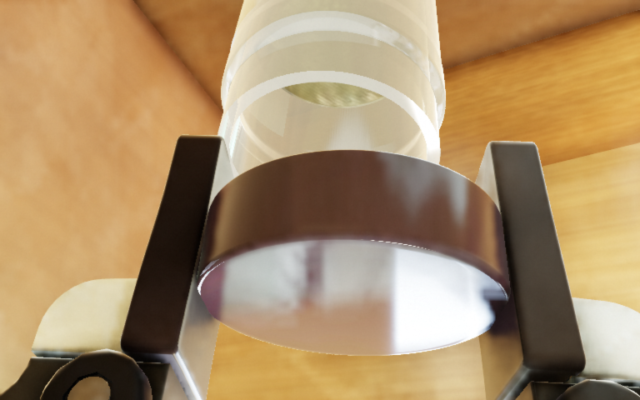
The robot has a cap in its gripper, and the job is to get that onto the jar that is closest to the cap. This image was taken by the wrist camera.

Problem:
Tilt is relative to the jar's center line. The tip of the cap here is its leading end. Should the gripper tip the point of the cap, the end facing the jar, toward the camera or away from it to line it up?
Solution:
Away from it
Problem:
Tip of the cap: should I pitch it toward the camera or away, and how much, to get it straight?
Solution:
Away, 5°
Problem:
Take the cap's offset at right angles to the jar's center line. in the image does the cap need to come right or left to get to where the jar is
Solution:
left
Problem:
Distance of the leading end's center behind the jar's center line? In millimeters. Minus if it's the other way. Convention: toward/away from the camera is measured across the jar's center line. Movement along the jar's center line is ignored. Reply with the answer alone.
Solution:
-1.0
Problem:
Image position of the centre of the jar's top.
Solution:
(327, 160)
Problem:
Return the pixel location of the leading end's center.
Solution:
(352, 236)
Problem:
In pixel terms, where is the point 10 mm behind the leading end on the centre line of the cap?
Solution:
(350, 297)
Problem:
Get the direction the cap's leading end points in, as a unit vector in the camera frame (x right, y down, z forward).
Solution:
[0.06, -0.84, 0.54]
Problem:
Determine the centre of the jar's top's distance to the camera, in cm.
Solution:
9.6 cm
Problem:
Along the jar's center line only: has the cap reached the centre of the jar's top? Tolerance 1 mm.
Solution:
No
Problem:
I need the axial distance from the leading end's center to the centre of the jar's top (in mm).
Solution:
16.3
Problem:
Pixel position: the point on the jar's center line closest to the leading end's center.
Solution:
(321, 238)
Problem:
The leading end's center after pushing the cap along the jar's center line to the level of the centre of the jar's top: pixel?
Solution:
(355, 157)
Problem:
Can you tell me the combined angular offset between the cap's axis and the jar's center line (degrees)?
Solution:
5
